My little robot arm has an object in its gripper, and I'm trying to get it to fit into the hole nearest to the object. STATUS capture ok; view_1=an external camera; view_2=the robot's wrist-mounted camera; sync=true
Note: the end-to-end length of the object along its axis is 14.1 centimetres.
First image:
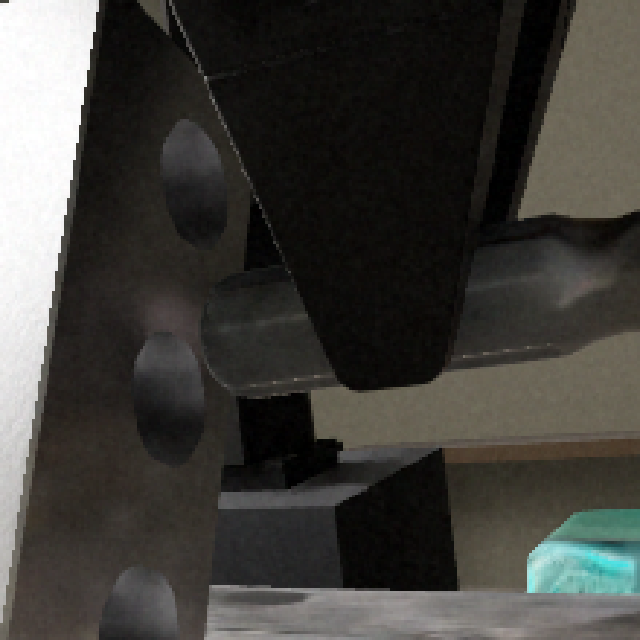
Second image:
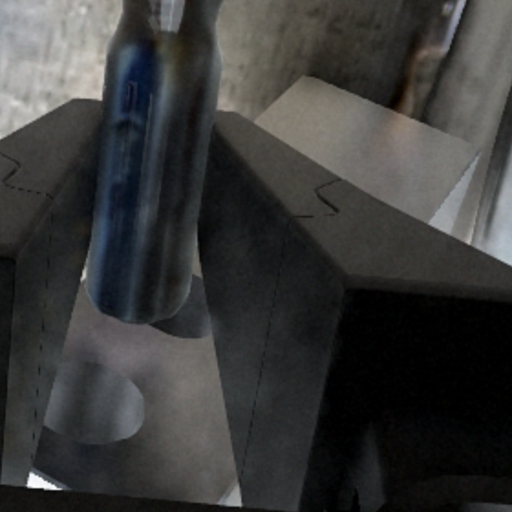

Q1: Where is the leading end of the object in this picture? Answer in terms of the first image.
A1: [213, 338]
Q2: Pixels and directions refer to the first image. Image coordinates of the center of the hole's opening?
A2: [170, 398]
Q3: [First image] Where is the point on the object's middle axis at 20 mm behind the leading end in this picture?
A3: [375, 317]
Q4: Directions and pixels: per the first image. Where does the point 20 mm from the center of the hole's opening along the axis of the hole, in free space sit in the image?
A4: [327, 385]
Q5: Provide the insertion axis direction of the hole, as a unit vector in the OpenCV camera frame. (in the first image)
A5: [-0.85, 0.05, 0.52]
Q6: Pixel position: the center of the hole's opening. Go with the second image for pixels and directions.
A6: [179, 302]
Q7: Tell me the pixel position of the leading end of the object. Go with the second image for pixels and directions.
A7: [133, 304]
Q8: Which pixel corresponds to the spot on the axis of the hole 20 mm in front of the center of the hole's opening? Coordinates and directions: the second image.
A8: [211, 188]
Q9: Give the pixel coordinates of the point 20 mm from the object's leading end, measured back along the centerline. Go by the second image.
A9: [149, 184]
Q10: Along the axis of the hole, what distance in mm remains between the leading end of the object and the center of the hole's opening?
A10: 3 mm
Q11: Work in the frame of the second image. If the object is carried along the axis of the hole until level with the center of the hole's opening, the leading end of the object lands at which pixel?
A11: [129, 319]
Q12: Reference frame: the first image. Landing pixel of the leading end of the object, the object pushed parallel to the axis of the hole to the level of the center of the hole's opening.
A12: [194, 340]
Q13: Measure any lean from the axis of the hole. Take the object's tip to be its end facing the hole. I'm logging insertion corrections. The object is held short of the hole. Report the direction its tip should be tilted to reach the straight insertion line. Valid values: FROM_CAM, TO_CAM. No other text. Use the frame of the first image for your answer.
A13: FROM_CAM
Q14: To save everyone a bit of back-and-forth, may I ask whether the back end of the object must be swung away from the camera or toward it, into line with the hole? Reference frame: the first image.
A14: Toward
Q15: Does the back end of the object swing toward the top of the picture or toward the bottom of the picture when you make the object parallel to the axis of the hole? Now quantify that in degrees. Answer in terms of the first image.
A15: 1 deg down
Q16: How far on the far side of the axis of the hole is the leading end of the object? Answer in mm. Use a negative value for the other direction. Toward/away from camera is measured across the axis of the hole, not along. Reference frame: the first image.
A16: 7
